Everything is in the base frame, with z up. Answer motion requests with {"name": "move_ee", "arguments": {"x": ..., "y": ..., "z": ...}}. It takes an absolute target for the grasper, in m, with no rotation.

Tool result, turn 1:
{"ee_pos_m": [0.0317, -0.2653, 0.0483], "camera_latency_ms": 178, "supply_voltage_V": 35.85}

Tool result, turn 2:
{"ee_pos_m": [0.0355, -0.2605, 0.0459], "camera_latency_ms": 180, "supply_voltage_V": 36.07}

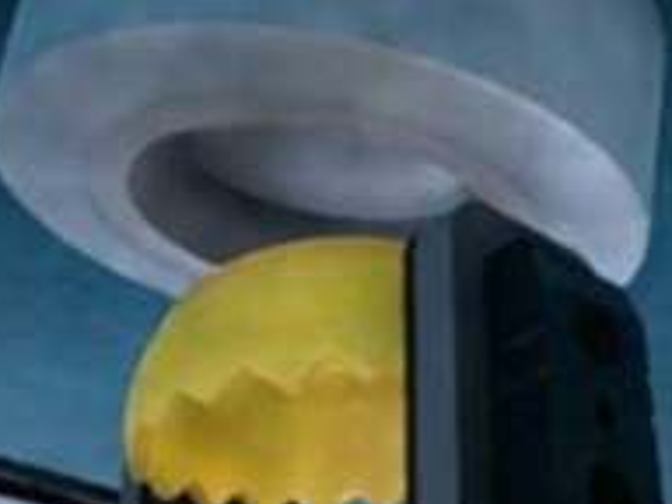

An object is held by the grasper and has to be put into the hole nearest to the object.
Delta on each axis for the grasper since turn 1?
[0.0038, 0.0048, -0.0024]
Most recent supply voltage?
36.07 V
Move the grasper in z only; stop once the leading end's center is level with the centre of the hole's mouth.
{"name": "move_ee", "arguments": {"x": 0.0355, "y": -0.2605, "z": 0.0349}}
